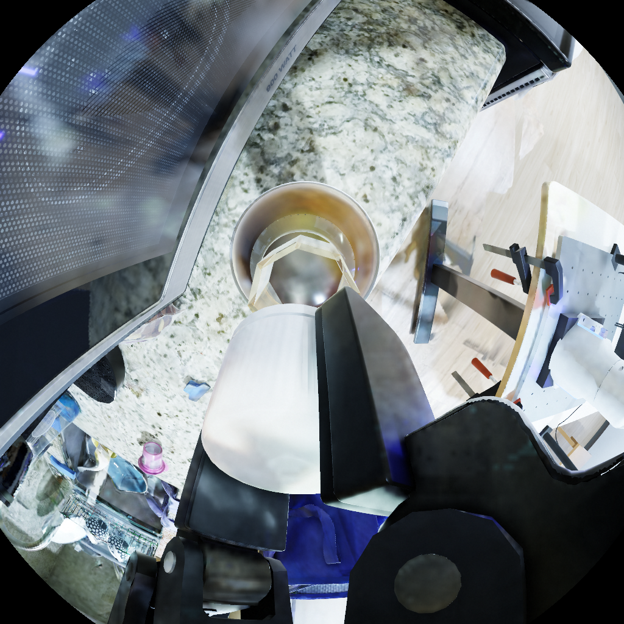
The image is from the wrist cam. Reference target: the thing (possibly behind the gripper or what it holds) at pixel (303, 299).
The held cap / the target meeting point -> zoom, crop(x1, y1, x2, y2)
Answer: crop(80, 160, 430, 510)
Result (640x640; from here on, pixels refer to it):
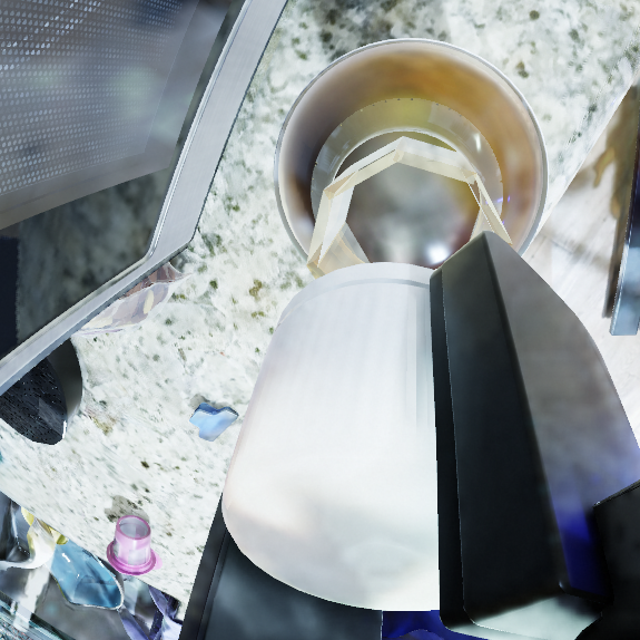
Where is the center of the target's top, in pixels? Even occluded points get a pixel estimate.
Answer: (408, 255)
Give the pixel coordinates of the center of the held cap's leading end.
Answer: (392, 371)
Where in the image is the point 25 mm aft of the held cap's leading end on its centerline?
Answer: (373, 555)
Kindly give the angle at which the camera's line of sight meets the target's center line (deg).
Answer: 18 degrees
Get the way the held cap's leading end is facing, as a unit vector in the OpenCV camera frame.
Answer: [0.02, -0.49, 0.87]
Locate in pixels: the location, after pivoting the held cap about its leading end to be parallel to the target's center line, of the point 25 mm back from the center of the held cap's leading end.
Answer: (376, 531)
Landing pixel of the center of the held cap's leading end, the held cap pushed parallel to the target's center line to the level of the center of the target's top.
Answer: (394, 353)
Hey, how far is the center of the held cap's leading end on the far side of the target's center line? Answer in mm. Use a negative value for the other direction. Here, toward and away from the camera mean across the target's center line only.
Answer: 14
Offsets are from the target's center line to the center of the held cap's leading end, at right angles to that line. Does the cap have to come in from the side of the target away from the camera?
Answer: Yes
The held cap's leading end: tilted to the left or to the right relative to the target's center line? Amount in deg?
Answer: 0 degrees
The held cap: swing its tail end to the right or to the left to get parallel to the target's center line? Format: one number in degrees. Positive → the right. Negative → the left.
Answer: 0
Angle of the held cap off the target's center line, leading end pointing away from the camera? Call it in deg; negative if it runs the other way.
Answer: -9
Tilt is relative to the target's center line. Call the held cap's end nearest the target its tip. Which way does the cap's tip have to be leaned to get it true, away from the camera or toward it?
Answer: Away
